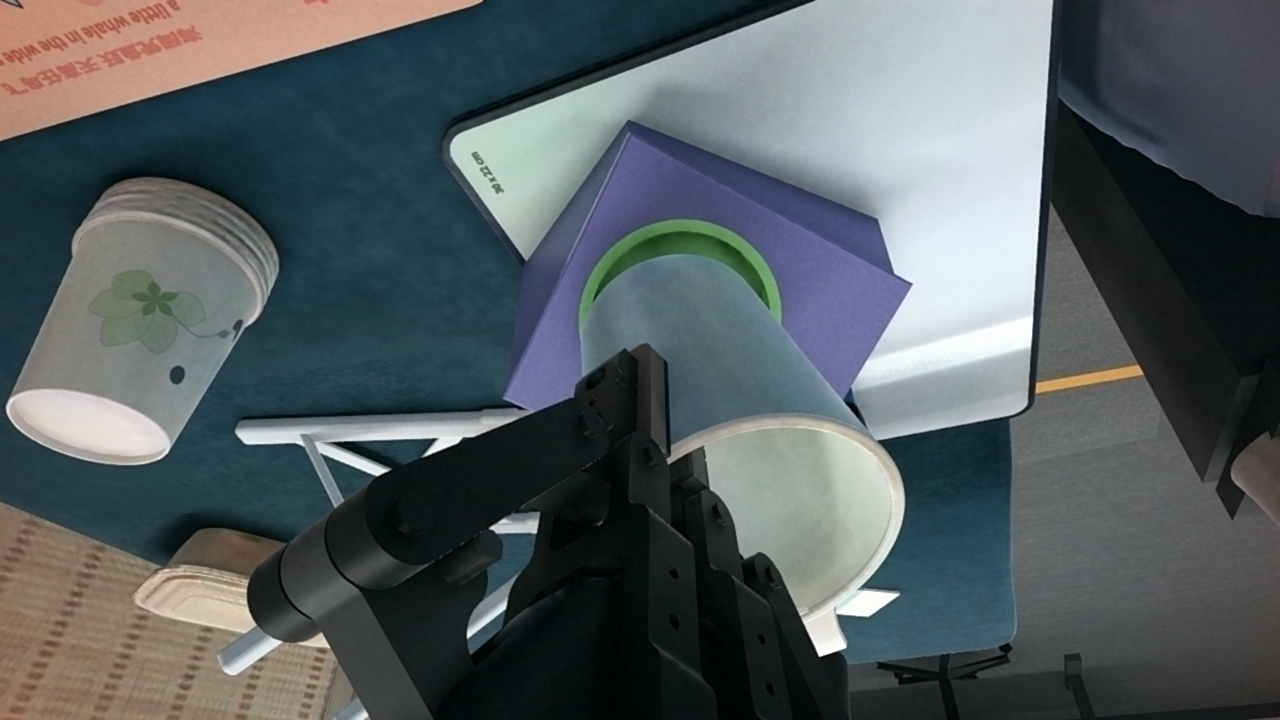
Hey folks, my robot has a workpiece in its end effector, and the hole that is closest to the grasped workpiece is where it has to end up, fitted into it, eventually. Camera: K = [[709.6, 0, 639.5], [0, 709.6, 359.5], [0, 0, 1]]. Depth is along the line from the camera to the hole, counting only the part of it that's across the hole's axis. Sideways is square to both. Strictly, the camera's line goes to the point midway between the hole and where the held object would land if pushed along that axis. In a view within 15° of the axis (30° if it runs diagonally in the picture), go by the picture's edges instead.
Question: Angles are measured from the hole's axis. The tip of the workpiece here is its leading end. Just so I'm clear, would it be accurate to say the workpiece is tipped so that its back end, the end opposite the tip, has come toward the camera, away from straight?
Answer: No
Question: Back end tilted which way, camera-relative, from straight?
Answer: Away from the camera.
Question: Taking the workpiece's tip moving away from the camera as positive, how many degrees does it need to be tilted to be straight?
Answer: 17°
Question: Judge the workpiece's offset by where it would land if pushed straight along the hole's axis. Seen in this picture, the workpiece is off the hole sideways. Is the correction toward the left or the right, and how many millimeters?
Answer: Toward the right, 5 mm
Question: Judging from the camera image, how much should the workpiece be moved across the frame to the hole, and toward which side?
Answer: 5 mm toward the right
